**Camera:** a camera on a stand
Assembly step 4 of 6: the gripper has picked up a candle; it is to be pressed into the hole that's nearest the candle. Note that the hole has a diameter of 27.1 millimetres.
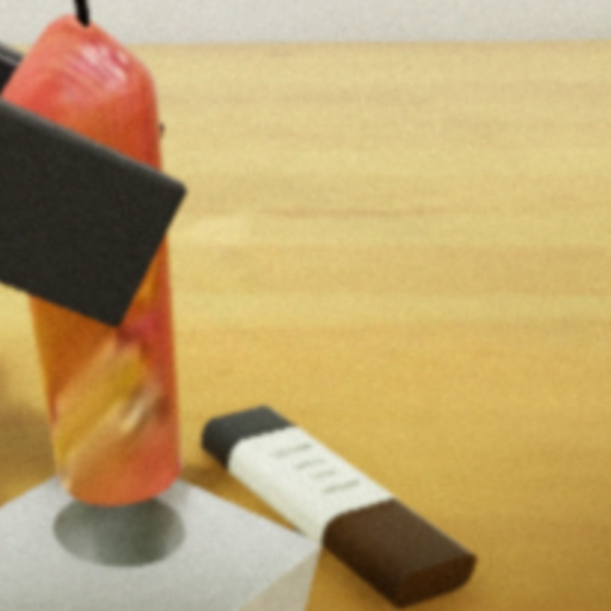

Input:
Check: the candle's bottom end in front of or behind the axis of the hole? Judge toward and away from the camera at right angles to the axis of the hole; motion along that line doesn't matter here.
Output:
Behind
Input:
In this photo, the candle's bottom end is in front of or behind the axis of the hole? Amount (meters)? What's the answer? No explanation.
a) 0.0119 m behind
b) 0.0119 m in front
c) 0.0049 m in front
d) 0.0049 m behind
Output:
a
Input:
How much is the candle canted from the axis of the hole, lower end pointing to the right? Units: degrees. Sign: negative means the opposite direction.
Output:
+9.4
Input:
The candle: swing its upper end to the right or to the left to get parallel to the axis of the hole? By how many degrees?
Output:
9.4° right
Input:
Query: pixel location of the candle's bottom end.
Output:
(120, 471)
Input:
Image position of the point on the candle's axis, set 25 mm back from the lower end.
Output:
(108, 359)
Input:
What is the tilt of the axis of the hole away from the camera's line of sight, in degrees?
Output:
55.8
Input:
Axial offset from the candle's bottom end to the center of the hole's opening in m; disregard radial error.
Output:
0.0061 m
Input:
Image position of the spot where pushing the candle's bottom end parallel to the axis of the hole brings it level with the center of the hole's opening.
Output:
(118, 496)
